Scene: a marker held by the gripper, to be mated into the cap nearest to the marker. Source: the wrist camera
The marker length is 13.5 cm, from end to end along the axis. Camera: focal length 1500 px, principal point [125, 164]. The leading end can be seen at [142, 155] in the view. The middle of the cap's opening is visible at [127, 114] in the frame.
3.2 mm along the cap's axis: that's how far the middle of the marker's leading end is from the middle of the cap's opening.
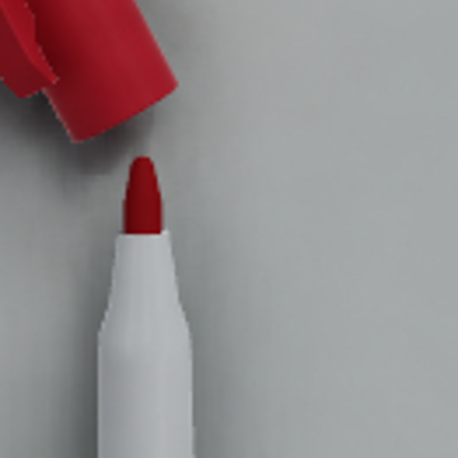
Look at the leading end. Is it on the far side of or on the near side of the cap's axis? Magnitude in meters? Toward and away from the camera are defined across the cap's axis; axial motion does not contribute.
Can't tell exactly from this view: somewhere between 0.0140 m to the near side and 0.0030 m to the far side. I'd look again from closer, or from another side.
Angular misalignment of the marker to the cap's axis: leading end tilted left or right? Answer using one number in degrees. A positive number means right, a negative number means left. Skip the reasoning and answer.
28
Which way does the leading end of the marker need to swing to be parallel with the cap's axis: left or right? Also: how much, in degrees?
28° left
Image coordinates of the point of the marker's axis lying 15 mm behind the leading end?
[144, 327]
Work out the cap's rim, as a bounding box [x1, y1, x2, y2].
[81, 89, 172, 139]
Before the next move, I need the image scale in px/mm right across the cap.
11.1
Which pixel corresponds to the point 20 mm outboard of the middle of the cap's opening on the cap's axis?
[232, 305]
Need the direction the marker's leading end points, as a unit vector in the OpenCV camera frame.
[-0.01, -0.99, -0.10]
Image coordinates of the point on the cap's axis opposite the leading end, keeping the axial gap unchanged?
[144, 145]
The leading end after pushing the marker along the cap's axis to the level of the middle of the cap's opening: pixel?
[124, 122]
